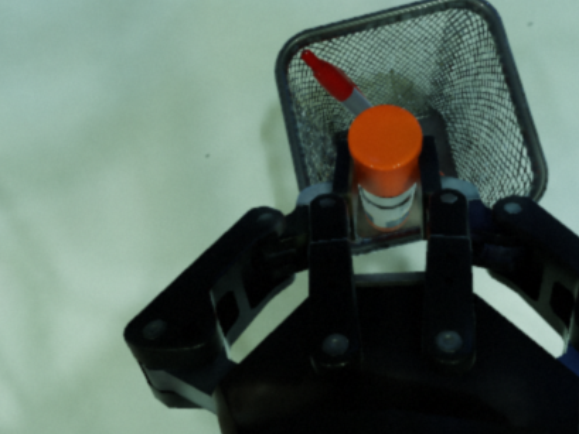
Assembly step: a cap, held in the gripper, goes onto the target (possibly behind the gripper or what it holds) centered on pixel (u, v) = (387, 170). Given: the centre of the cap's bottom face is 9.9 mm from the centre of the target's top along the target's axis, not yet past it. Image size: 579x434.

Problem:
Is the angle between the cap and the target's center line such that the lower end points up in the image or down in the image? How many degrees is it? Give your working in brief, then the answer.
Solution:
Lower end at x=386, y=165
20 mm back along its center line: x=385, y=142
If it were straight, that would be at x=386, y=152
The difference has a component of 10.3 px up in the image
At about 2.65 px/mm, that's 10.3 / 2.65 = 3.9 mm
Its back end leans asin(3.9 / 20) = 11° that way, so its lower end points down in the image
=> Down, 11 degrees
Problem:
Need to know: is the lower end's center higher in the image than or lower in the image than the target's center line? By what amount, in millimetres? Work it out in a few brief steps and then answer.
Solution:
Lower end at x=386, y=165, target at x=387, y=170
Gap along the axis ≈ 9.9 mm
Pushed straight on, it lands at x=386, y=171
Its miss has a component of 1.1 px down in the image
Scale that way ≈ 2.32 px/mm
Offset = 1.1 / 2.32 = 0.5 mm
=> Lower, 0.5 mm
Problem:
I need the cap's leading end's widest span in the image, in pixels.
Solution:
68 px
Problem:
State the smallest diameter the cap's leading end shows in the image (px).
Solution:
61 px
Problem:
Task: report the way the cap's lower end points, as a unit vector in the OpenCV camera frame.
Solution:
[0.09, 0.38, 0.92]
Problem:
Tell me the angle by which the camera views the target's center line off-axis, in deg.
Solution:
14 degrees
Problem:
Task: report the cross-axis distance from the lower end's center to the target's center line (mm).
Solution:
0.5 mm
